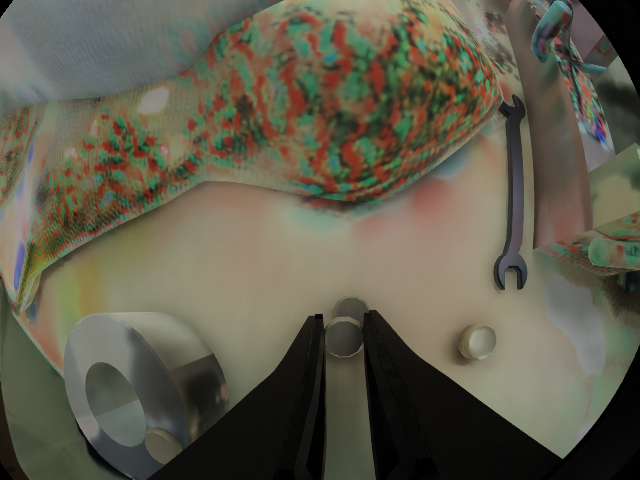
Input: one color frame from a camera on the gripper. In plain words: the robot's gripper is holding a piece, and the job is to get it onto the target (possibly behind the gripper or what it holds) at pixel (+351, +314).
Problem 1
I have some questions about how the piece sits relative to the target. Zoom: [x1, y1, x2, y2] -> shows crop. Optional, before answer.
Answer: [270, 270, 400, 400]
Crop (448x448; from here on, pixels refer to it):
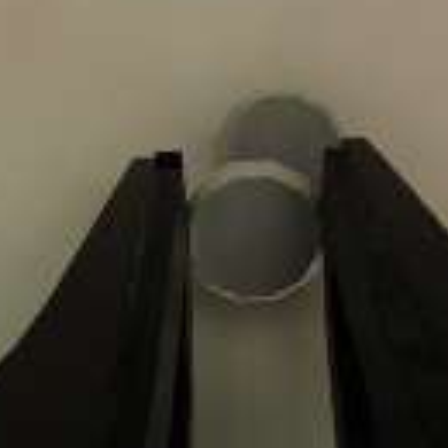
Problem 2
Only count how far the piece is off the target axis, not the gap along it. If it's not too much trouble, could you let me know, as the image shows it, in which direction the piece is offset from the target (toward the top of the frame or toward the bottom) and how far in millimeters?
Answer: Toward the bottom of the frame, 7.9 mm
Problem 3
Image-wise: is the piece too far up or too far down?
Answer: Too far down
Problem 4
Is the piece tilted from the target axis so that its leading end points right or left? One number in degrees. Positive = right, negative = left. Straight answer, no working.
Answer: -1
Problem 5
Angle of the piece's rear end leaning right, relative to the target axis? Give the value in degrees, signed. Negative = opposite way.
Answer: 1
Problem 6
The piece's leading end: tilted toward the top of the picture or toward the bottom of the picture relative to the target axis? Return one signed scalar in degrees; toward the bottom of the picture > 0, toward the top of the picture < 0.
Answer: -8
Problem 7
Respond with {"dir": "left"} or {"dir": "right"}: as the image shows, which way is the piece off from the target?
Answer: {"dir": "left"}
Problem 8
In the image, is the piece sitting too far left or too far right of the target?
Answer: Left
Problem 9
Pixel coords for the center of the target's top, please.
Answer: (281, 154)
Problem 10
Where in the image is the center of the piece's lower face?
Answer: (253, 226)
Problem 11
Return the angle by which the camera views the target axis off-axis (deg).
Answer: 5°
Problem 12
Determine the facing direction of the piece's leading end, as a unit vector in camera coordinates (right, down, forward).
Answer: [0.06, 0.07, 1.00]
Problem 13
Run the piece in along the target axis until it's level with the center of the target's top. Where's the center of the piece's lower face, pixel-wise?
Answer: (252, 219)
